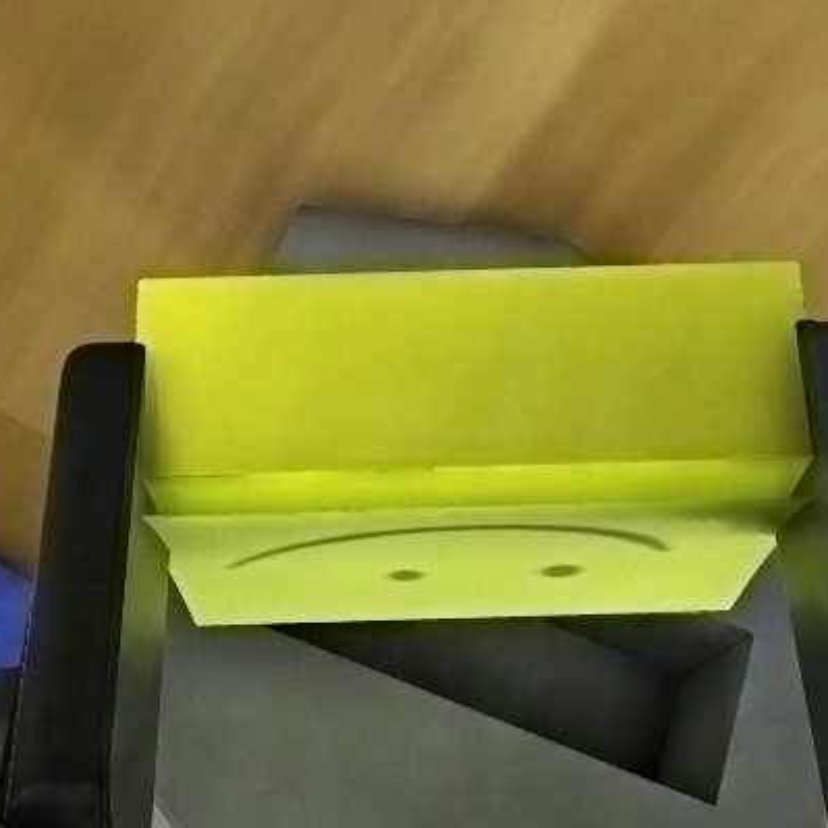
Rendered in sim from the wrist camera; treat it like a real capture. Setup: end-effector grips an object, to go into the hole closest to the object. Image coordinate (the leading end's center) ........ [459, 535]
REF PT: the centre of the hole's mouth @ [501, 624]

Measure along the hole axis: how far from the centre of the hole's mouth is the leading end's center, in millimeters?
18.9 mm
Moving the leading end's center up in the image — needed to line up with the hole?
no
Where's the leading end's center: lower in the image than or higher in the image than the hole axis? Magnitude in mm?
higher, 4.4 mm
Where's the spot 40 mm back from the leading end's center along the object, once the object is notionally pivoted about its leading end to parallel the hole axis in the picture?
[563, 409]
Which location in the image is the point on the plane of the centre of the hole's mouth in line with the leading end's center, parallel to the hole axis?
[423, 579]
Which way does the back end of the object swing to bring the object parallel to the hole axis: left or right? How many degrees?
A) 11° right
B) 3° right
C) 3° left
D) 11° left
A
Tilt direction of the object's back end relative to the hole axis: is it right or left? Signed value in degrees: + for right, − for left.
-11
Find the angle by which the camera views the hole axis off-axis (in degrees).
18°
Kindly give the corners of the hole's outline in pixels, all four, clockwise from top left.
[298, 451], [754, 633], [715, 806], [235, 614]
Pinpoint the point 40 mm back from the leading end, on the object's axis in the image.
[470, 404]
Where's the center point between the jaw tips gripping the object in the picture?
[469, 366]
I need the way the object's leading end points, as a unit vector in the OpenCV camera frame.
[0.01, 0.50, 0.86]
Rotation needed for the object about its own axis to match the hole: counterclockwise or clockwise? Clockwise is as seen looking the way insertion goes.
clockwise
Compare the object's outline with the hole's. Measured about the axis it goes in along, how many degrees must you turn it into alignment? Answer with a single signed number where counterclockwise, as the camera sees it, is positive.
-21 degrees
